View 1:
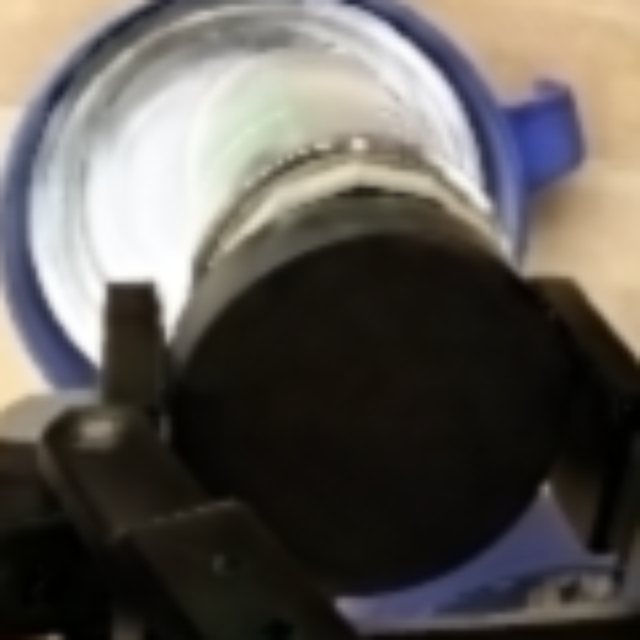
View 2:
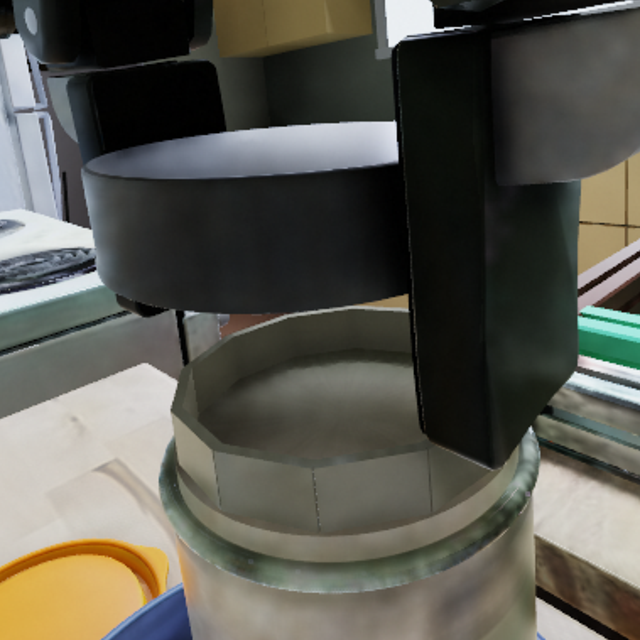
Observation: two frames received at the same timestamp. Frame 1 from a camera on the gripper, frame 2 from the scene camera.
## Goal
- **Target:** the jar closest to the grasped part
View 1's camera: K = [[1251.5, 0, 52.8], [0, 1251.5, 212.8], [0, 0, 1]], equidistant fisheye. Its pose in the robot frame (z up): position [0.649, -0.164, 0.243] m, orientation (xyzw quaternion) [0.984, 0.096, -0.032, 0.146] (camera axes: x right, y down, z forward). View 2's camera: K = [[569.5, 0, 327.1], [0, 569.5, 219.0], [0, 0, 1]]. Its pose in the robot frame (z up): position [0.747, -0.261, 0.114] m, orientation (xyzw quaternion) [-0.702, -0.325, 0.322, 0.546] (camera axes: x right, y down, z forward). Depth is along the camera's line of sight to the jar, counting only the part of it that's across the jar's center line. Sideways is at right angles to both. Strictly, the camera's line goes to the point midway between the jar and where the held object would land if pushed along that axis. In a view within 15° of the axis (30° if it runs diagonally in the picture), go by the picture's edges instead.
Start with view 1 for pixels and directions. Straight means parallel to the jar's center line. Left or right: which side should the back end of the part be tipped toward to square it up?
Left

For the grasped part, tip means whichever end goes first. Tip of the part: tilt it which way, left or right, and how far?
2° to the right

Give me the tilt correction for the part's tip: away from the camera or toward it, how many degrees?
Away from the camera, 2°

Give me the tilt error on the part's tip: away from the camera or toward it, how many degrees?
Toward the camera, 2°

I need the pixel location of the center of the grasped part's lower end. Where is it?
(356, 383)

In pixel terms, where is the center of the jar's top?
(366, 327)

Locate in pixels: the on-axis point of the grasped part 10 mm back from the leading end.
(372, 418)

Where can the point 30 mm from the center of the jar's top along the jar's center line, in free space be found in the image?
(401, 420)

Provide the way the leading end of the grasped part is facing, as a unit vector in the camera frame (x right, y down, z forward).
[0.04, -0.30, 0.95]

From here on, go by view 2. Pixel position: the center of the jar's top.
(338, 363)

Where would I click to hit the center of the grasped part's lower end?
(301, 236)

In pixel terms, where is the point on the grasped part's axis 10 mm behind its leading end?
(294, 160)

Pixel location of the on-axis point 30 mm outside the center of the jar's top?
(315, 138)

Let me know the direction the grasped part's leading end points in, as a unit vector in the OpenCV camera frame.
[0.07, 0.97, 0.24]

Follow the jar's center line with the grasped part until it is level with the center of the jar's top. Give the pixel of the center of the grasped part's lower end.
(314, 359)

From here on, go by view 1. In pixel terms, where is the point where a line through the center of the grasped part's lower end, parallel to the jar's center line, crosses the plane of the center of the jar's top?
(340, 332)
